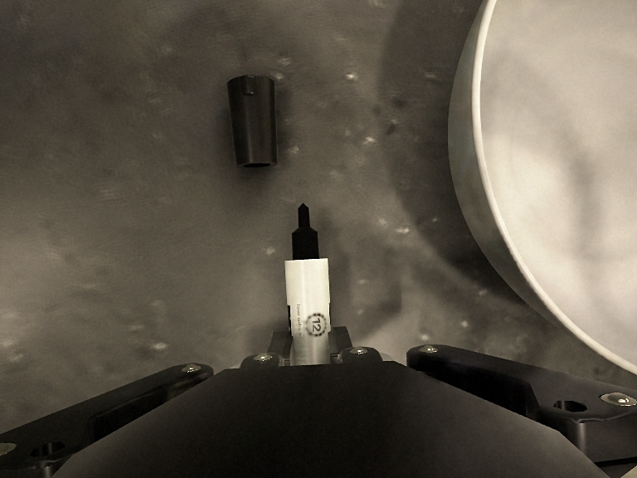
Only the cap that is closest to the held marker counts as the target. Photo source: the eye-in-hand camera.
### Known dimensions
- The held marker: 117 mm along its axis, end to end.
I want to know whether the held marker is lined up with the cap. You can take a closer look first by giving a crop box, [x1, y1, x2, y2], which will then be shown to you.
[240, 120, 410, 290]
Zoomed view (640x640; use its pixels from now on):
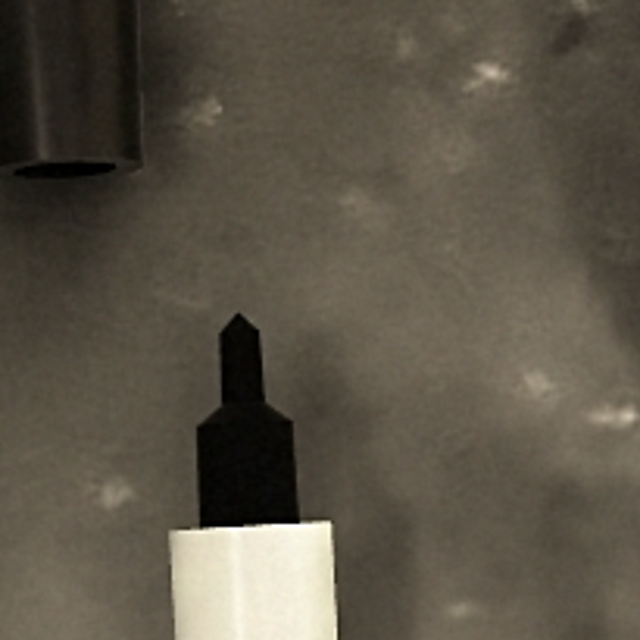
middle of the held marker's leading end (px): (238, 311)
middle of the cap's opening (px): (65, 170)
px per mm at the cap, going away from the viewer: 1.6
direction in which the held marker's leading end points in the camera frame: [-0.06, -1.00, 0.05]
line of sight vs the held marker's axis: 83 degrees
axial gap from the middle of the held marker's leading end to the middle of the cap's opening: 16.1 mm
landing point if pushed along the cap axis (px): (226, 146)
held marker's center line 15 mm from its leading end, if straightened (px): (249, 464)
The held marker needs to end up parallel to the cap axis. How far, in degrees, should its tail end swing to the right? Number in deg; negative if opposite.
1
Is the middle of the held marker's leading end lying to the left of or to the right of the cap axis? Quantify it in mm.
16.2 mm right
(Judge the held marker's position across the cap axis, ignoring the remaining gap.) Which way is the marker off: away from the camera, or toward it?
toward
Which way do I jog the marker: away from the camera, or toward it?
away
